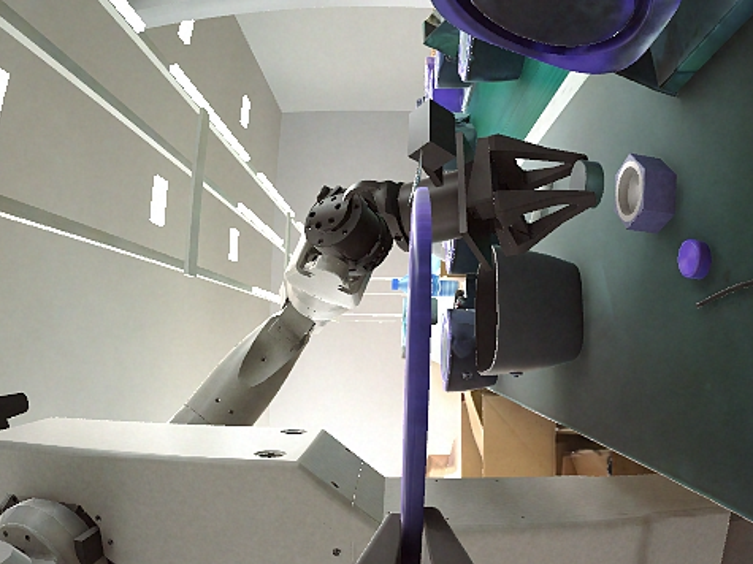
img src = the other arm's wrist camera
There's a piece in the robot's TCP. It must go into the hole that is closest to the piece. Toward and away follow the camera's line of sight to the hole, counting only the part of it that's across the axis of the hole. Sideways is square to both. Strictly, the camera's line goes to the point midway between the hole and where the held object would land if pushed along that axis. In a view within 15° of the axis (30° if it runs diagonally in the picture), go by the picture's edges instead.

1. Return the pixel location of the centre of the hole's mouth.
[628, 191]
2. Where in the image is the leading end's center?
[594, 185]
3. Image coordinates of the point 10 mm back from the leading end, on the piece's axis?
[583, 183]
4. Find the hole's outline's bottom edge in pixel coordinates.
[626, 215]
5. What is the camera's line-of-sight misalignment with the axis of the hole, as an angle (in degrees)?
64.4
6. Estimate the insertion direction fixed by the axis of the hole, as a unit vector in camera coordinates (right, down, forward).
[1.00, 0.02, 0.03]
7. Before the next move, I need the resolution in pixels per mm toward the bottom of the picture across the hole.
1.3
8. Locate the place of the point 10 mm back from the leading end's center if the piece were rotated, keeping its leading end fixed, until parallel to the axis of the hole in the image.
[583, 183]
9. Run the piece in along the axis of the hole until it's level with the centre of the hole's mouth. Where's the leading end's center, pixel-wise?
[618, 188]
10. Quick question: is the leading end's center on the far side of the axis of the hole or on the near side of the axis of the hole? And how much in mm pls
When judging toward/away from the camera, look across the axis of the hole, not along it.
Can't tell exactly from this view: somewhere between 10.0 mm to the far side and 22.0 mm to the far side. A closer look or another angle would help.
